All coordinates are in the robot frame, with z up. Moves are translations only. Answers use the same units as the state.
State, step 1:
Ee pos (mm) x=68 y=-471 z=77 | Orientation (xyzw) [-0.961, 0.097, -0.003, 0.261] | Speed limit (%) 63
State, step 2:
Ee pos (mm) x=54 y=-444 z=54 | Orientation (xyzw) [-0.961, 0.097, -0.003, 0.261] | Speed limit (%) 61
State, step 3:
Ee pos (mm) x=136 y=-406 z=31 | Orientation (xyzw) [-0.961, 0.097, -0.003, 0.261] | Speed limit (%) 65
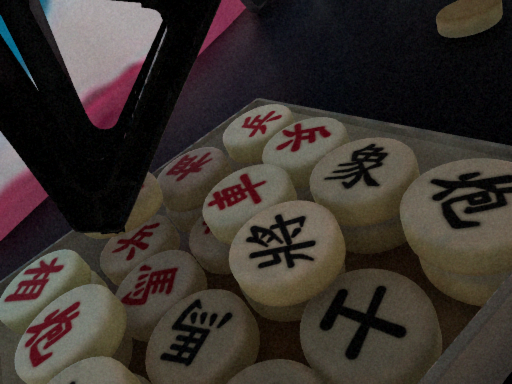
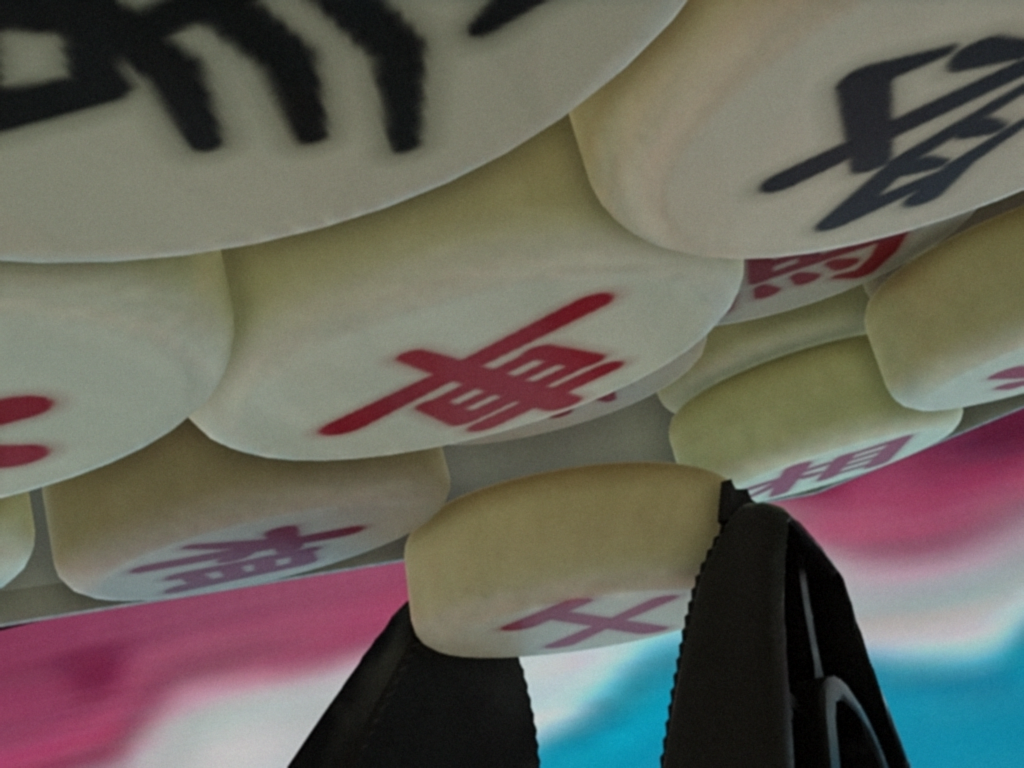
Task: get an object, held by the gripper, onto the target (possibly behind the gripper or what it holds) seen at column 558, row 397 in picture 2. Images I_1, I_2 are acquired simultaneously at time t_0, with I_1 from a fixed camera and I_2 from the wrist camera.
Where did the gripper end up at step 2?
x=54 y=-444 z=54
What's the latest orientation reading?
[-0.961, 0.097, -0.003, 0.261]
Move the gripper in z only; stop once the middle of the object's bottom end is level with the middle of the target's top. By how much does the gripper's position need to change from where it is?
x=0 y=0 z=-10
